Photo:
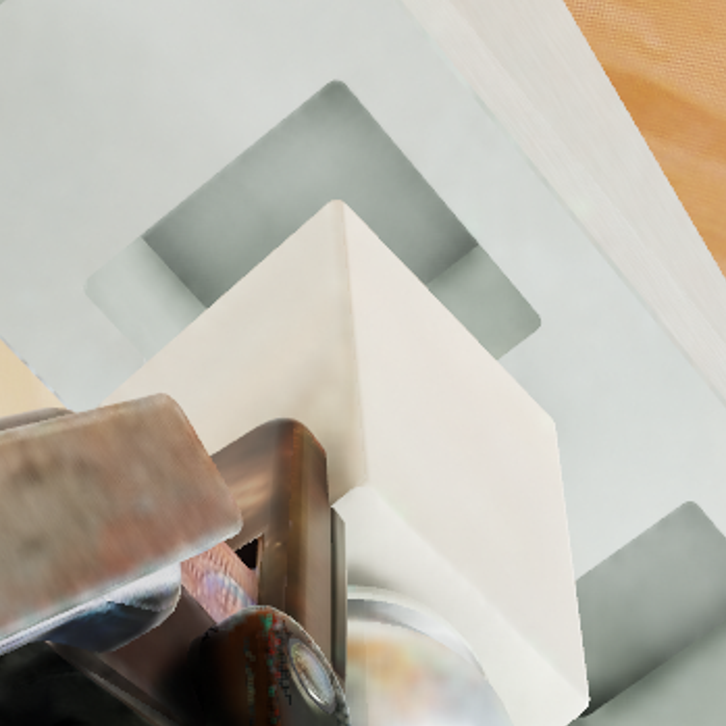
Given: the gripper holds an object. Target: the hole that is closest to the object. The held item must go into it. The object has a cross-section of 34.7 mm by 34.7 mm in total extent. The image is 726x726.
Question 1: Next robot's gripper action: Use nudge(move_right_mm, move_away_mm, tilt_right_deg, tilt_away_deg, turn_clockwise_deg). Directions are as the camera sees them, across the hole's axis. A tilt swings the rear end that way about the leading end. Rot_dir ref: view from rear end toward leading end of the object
nudge(-0.1, 0.3, 0, -1, 3)
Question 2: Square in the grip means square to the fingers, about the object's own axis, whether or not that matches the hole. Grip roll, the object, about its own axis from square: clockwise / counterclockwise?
counterclockwise
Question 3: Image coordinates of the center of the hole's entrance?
(313, 305)
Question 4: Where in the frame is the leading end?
(325, 416)
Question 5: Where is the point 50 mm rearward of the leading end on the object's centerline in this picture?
(345, 661)
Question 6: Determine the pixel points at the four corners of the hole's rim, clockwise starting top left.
(77, 286), (337, 74), (546, 323), (291, 515)
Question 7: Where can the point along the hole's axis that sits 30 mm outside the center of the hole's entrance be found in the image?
(323, 406)
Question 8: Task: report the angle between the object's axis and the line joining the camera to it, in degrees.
24 degrees
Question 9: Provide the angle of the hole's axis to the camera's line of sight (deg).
21 degrees
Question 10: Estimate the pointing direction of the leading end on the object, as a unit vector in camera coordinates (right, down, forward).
[-0.03, -0.44, 0.90]
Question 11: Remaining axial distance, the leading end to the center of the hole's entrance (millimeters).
33.3 mm
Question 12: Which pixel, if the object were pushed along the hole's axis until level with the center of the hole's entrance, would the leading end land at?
(314, 302)
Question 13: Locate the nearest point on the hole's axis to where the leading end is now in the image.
(324, 419)
